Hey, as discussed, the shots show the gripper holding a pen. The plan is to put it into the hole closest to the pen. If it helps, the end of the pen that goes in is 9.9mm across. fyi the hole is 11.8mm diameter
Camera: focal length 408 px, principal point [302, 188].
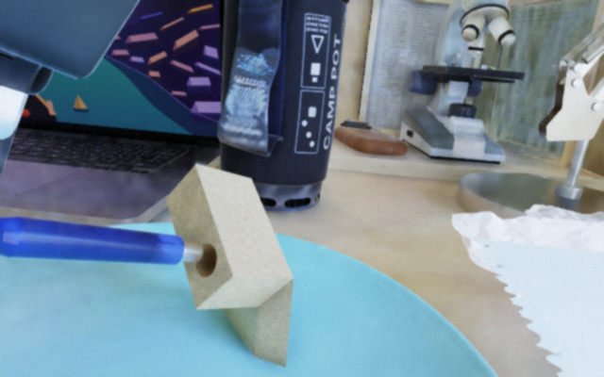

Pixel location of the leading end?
[198, 252]
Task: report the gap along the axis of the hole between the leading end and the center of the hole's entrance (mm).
2.0
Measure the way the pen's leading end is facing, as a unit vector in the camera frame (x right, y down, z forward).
[0.64, 0.18, 0.75]
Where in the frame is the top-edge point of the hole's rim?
[207, 243]
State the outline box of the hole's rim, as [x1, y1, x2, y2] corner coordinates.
[195, 243, 216, 277]
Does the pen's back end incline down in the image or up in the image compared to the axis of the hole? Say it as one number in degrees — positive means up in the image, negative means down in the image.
0
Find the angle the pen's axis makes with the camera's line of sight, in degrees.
54
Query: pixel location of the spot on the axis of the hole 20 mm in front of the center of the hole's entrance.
[153, 257]
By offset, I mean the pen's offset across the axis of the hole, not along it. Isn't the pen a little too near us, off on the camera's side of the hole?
No
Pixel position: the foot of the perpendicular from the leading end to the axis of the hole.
[201, 259]
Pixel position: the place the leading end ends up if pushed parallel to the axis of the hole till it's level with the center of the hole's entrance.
[203, 252]
